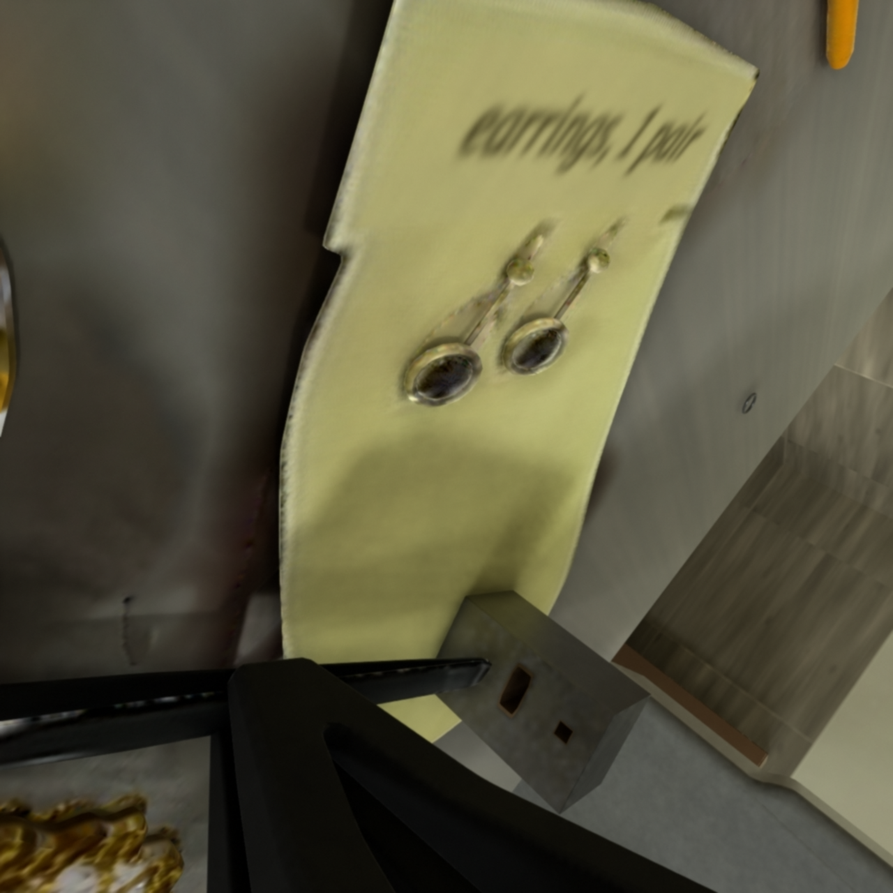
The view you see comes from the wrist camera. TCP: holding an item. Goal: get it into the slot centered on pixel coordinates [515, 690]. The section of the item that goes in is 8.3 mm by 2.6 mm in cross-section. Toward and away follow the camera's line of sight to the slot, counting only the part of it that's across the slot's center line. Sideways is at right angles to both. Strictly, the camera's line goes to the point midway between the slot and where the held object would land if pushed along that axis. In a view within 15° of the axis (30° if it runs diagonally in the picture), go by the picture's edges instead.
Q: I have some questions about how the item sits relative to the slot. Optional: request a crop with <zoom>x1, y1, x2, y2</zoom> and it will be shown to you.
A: <zoom>380, 570, 550, 740</zoom>
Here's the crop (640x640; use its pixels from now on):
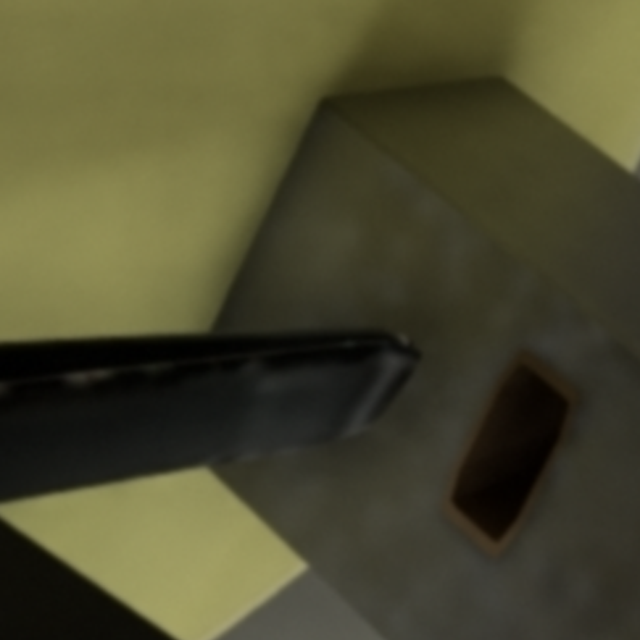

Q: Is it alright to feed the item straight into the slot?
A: Not yet. Swing the item's back end 6° toward the bottom of the picture, pivoting on its leading end. Twist it 8° anticlockwise, as seen from its back end. Move the item 6.0 mm toward the bottom of the picture and 3.0 mm toward the viewer. Then push it straight in.
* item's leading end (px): (388, 382)
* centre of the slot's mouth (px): (509, 452)
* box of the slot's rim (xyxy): [451, 366, 568, 539]
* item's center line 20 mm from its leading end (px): (175, 406)
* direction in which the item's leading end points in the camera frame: [0.61, 0.20, 0.77]

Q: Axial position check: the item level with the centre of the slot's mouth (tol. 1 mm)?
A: no
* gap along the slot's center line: 5.4 mm
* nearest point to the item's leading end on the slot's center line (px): (460, 471)
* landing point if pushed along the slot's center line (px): (437, 366)
